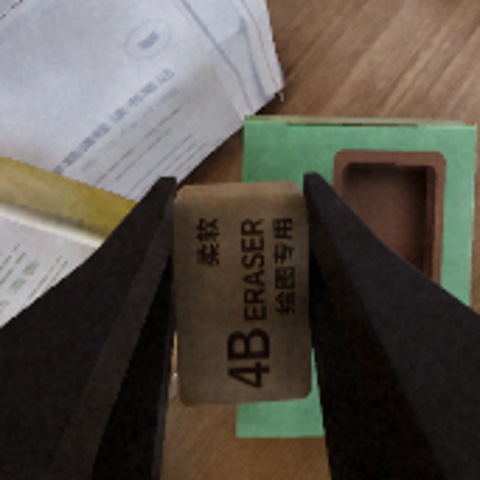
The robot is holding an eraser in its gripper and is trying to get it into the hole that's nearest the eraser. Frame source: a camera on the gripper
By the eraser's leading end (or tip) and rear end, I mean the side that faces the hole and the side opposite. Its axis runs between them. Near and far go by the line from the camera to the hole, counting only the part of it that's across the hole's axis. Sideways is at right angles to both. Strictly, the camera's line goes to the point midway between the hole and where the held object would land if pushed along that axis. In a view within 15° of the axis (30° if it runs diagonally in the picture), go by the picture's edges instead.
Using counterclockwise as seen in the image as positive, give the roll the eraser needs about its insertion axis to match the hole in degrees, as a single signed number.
-3.3

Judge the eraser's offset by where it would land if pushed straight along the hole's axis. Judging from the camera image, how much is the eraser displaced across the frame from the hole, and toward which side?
34.6 mm toward the left

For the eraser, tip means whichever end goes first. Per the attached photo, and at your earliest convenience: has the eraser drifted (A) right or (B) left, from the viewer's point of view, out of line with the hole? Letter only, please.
B

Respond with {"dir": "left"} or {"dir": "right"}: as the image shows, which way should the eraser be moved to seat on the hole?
{"dir": "right"}

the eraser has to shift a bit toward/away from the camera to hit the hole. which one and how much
away, 18.0 mm

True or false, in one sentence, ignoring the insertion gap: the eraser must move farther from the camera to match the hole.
True, it must move farther from the camera.

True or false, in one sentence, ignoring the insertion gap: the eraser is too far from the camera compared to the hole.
False, it is not too far from the camera.
